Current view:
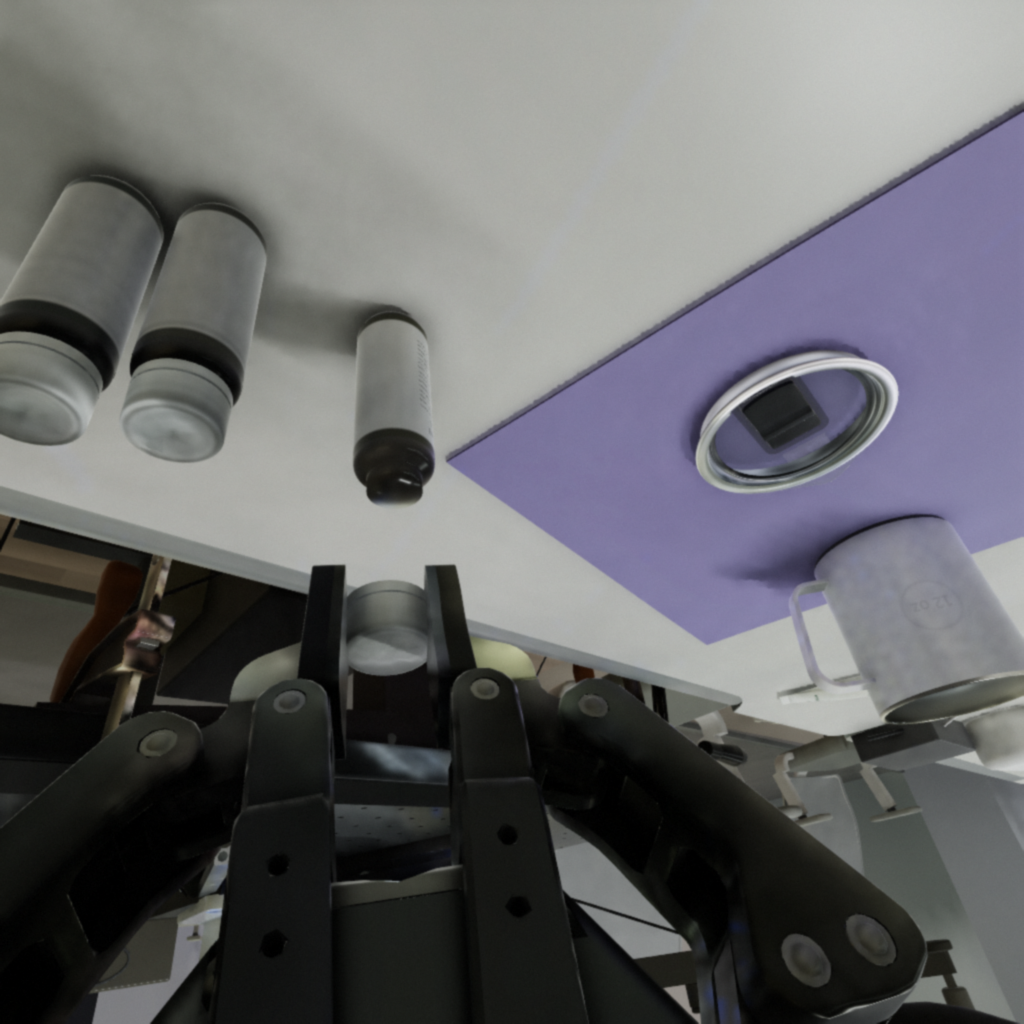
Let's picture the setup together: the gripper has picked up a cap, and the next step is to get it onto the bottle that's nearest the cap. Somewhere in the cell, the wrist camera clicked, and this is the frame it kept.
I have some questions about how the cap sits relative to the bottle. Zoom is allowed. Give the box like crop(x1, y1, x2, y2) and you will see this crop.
crop(220, 410, 510, 700)
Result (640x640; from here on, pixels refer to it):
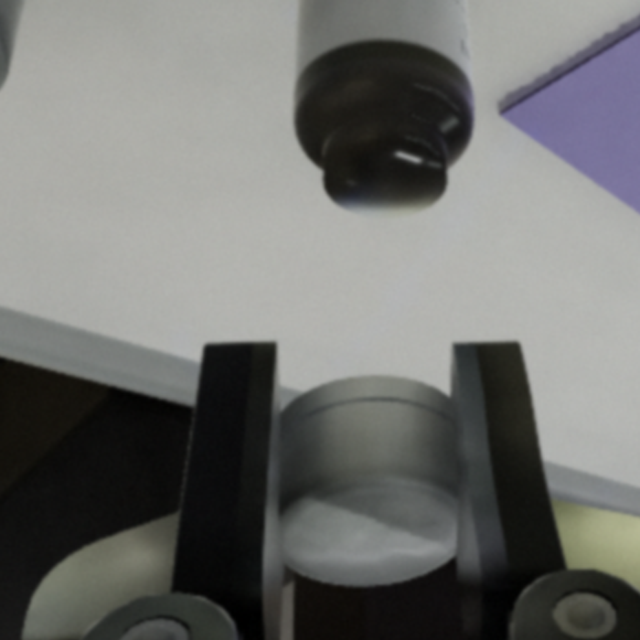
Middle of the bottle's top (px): (385, 182)
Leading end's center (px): (370, 433)
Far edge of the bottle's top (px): (385, 218)
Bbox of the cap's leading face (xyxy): [271, 372, 465, 488]
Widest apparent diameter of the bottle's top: 125 px
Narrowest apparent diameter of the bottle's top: 74 px
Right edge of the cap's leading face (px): (466, 428)
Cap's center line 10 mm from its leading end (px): (372, 508)
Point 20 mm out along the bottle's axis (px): (387, 312)
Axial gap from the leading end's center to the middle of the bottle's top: 38.1 mm
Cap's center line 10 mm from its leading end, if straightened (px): (370, 516)
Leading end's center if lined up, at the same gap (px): (389, 447)
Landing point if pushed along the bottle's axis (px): (368, 164)
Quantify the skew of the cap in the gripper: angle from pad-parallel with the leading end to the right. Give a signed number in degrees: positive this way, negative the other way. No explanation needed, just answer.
0
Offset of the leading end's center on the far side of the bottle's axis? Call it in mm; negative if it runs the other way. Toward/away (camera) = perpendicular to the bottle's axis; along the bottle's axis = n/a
-3.8
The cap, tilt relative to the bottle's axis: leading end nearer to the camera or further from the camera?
Further
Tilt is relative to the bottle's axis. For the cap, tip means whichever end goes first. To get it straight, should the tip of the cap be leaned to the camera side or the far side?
Lean it 10° to the camera side.
